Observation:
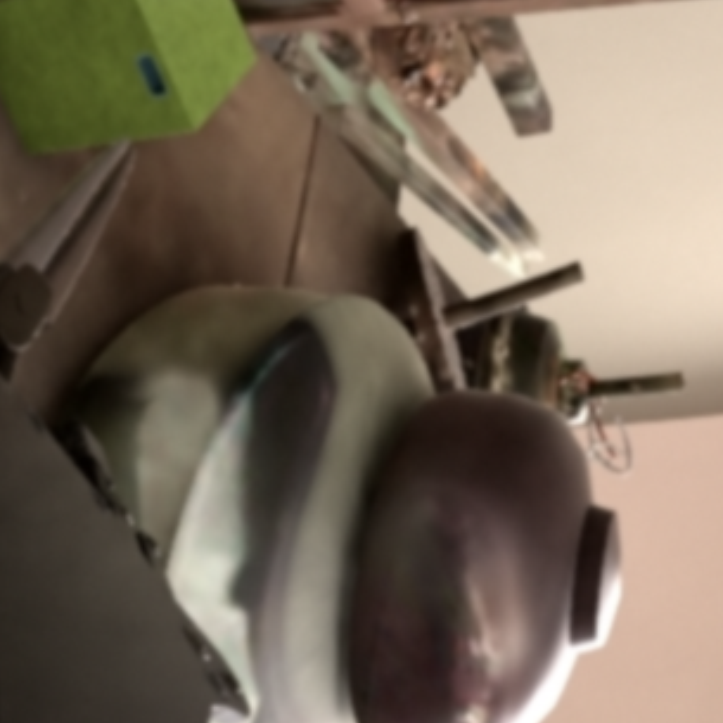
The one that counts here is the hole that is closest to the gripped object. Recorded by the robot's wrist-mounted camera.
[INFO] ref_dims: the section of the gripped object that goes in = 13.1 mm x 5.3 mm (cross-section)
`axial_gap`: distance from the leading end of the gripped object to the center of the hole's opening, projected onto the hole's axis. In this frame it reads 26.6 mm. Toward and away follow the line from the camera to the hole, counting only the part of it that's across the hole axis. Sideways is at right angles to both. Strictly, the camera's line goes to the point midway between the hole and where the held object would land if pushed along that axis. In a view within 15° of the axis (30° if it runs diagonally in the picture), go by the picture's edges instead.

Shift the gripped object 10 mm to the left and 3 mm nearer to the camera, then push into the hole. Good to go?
No. Swing the gripped object's back end 4.5° to the left and 14.1° further from the camera, pivoting on its leading end. Roll it 8.6° clockwise, as seen from its back end. Then make that move, and slide it straight in.
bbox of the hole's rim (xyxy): [135, 55, 168, 96]
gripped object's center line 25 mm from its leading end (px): (101, 183)
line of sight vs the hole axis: 41.3°
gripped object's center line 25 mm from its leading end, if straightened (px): (85, 189)
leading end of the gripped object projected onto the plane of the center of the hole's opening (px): (169, 102)
